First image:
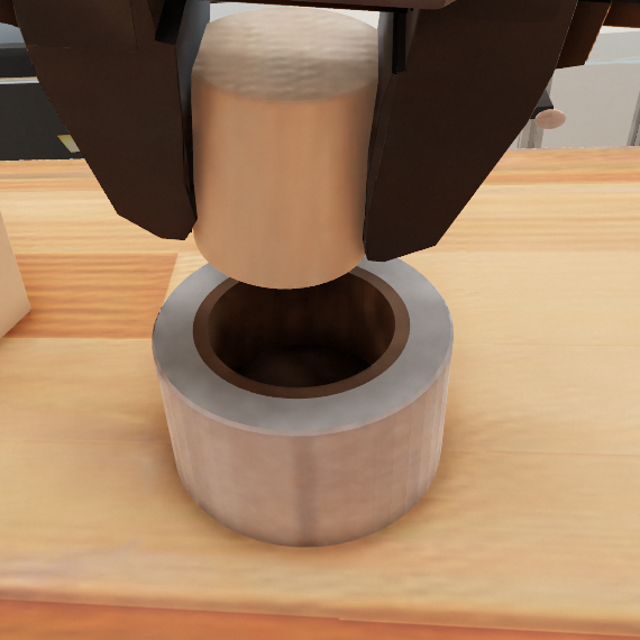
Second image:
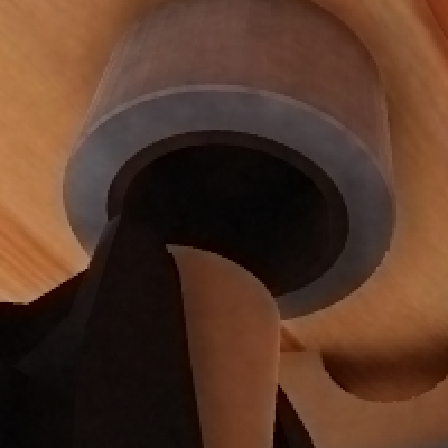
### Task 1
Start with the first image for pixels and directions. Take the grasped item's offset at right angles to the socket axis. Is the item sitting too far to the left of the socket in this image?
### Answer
Yes

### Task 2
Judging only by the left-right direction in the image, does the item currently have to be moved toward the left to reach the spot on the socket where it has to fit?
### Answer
No

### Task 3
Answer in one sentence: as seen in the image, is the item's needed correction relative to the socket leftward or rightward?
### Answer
Its needed correction is rightward.

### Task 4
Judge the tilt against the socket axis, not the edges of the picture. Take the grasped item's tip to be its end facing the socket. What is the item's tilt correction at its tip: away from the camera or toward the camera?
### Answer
The tip needs 4° toward the camera.

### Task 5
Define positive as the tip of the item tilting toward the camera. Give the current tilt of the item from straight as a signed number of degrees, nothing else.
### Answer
-4

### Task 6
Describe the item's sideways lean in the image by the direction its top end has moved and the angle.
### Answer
Right, 4°

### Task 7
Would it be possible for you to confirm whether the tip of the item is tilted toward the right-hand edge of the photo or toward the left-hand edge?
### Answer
It is tilted toward the left-hand edge.

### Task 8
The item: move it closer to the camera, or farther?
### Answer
Closer
